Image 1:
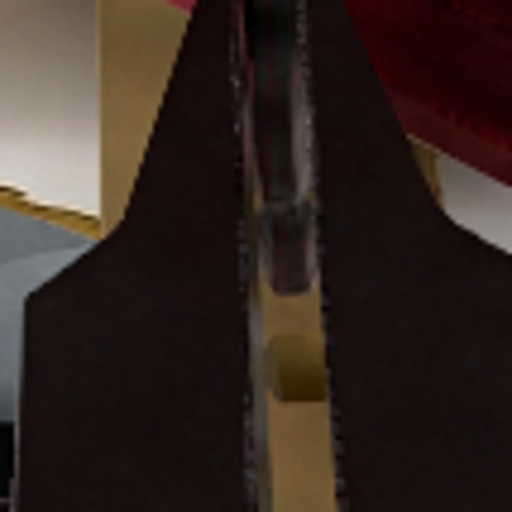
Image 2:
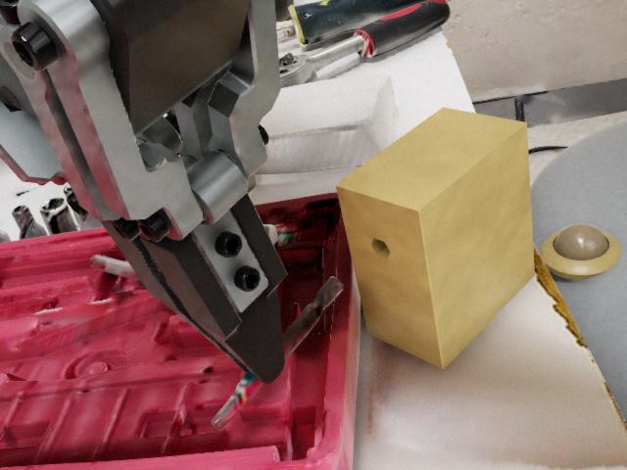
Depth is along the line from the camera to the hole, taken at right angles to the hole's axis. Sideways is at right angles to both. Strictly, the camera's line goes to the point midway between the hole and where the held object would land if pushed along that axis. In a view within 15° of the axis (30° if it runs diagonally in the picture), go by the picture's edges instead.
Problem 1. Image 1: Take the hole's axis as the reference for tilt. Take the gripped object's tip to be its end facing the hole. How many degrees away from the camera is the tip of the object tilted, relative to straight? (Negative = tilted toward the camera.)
-14°

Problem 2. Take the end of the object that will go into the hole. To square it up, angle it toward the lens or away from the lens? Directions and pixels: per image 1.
Away from the lens
